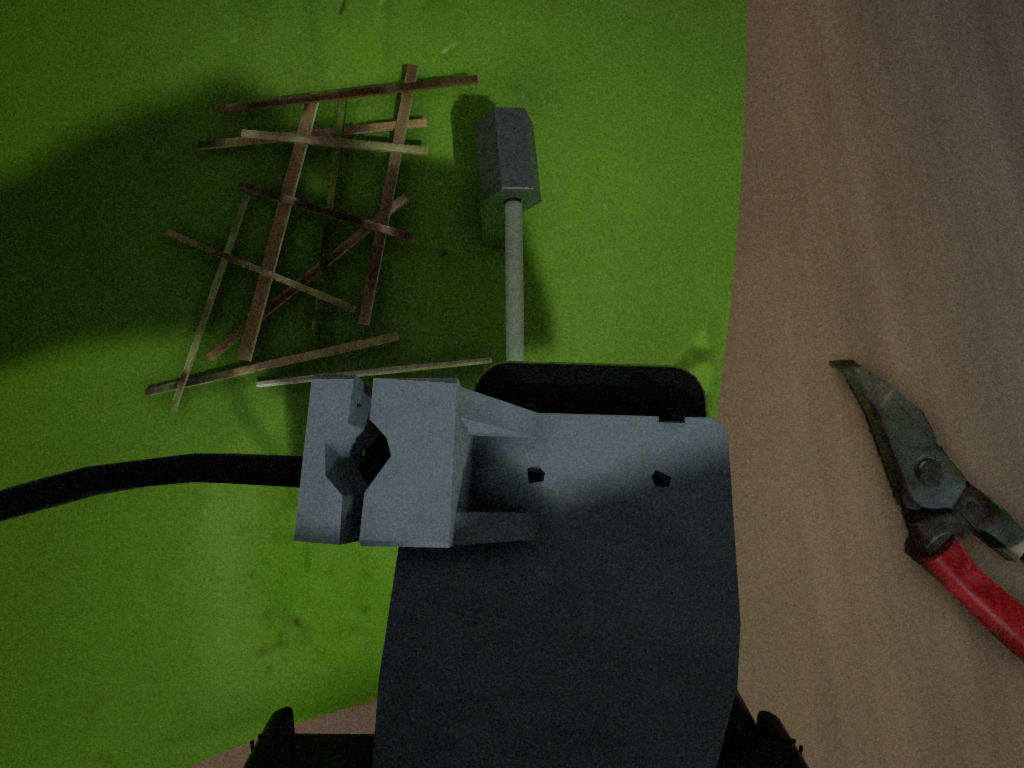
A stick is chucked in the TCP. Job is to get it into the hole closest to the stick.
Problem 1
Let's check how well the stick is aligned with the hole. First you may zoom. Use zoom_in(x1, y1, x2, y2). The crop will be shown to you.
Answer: zoom_in(440, 180, 580, 320)
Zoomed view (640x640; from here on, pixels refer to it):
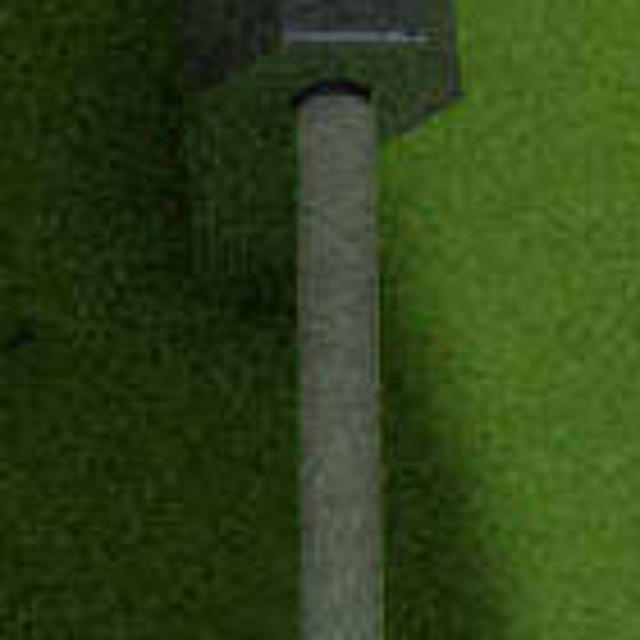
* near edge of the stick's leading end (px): (335, 94)

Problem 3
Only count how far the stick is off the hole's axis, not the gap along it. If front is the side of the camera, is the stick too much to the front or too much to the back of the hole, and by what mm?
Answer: Too much to the front, 8 mm.

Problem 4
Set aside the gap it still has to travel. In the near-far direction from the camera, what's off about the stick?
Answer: It's too near the camera.
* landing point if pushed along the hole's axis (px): (331, 58)

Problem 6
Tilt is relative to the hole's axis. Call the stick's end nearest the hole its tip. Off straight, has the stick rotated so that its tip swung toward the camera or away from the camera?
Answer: Away from the camera
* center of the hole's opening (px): (330, 99)
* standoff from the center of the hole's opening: 6 mm
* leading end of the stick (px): (336, 115)
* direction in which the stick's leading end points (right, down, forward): [-0.01, -0.98, 0.22]

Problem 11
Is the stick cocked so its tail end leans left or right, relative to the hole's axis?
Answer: left

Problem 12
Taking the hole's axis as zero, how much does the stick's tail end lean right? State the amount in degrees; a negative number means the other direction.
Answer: -5
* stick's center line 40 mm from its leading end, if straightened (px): (377, 526)
